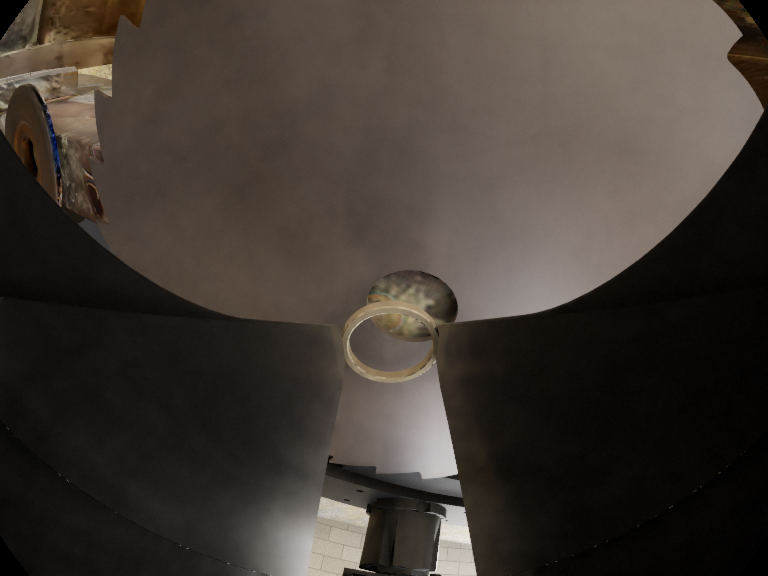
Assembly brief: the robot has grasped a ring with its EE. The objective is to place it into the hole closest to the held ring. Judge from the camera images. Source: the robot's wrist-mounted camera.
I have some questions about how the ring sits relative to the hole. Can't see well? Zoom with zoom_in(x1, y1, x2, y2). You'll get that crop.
zoom_in(280, 210, 470, 400)
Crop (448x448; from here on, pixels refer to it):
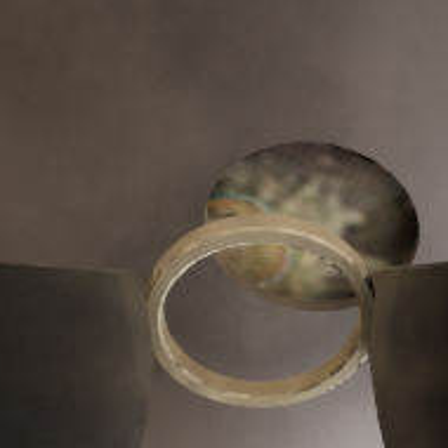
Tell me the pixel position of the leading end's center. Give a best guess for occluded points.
(260, 311)
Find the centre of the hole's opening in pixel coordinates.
(310, 234)
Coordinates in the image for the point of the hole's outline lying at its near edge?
(327, 142)
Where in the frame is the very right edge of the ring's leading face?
(373, 319)
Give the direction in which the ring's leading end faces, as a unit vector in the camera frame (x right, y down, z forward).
[0.01, -0.49, 0.87]
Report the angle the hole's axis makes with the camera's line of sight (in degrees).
39.1°
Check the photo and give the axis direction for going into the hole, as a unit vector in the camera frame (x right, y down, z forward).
[0.15, -0.57, 0.81]
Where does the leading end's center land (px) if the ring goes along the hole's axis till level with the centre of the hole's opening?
(273, 248)
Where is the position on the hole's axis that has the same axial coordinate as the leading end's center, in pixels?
(302, 297)
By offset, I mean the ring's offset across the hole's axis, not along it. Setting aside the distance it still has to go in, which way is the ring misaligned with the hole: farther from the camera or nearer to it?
Farther
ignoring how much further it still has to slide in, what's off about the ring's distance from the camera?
it's too far
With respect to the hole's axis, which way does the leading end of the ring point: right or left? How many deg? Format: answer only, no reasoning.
Left, 7.5°
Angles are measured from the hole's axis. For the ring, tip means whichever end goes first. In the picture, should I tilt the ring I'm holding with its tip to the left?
No
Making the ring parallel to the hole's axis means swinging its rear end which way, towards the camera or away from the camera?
Away
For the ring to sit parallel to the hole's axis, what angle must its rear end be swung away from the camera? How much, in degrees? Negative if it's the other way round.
6.7
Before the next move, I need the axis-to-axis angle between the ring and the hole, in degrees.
10.1°
